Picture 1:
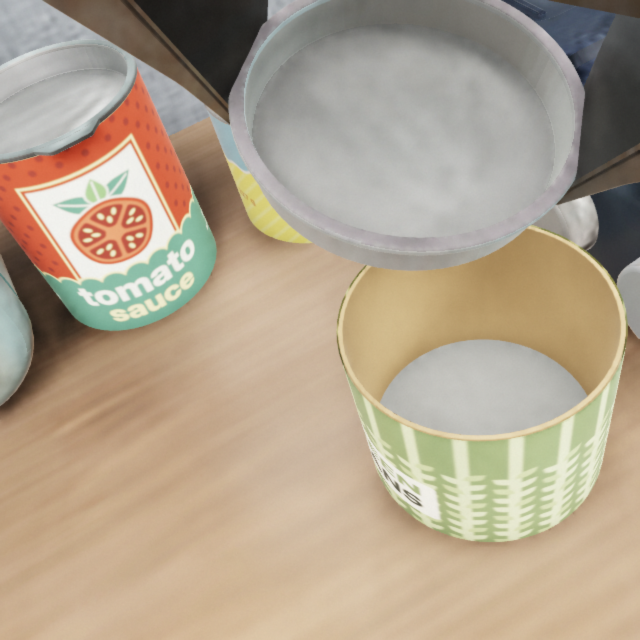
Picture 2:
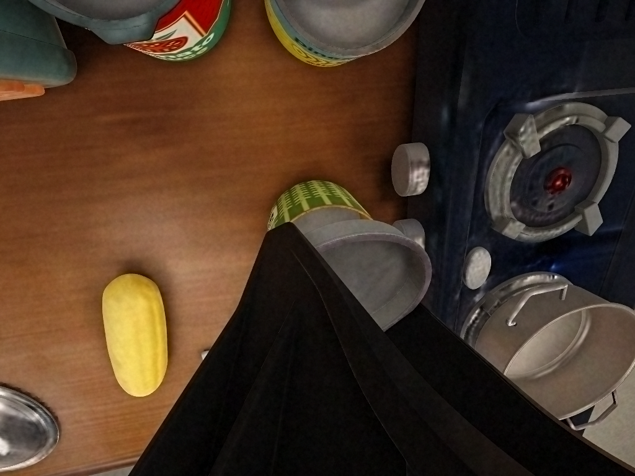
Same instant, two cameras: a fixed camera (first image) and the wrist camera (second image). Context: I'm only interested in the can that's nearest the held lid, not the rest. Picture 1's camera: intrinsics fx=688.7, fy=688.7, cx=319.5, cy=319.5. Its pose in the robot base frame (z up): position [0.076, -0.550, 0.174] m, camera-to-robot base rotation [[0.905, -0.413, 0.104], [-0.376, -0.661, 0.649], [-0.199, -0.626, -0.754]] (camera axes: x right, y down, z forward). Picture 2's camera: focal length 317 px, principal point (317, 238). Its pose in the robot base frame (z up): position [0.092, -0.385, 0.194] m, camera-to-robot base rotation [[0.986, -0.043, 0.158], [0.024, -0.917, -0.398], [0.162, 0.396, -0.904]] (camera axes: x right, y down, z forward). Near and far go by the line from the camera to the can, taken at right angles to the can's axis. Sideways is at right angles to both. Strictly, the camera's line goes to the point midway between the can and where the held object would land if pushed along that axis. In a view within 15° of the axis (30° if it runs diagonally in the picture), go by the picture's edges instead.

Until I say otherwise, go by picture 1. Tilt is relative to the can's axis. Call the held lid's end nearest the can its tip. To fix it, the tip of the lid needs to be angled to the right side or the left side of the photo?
It needs to be angled to the right side.
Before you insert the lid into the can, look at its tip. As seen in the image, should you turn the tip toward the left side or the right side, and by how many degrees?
The right side, 13 degrees
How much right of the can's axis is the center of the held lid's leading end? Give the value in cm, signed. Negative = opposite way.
-1.14
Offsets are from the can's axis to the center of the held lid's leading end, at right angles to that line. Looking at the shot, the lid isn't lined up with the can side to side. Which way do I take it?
Right
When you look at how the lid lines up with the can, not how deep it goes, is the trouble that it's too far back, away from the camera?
Yes
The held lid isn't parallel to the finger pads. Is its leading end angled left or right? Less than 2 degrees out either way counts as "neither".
neither
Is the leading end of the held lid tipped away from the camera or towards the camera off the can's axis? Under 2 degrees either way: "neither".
away
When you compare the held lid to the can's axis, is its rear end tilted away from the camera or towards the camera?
towards
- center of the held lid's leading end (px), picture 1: (401, 138)
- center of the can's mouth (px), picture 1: (474, 316)
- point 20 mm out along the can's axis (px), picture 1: (471, 254)
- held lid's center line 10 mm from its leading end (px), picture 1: (409, 100)
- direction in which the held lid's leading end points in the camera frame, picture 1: [-0.02, 0.44, 0.90]
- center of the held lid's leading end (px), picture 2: (339, 280)
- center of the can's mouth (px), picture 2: (329, 262)
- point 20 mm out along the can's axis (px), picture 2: (338, 282)
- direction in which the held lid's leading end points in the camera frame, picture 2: [-0.25, -0.65, 0.72]
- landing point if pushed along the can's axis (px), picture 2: (320, 236)
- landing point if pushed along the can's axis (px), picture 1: (421, 285)
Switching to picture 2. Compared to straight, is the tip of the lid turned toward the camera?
Yes
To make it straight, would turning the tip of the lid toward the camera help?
No
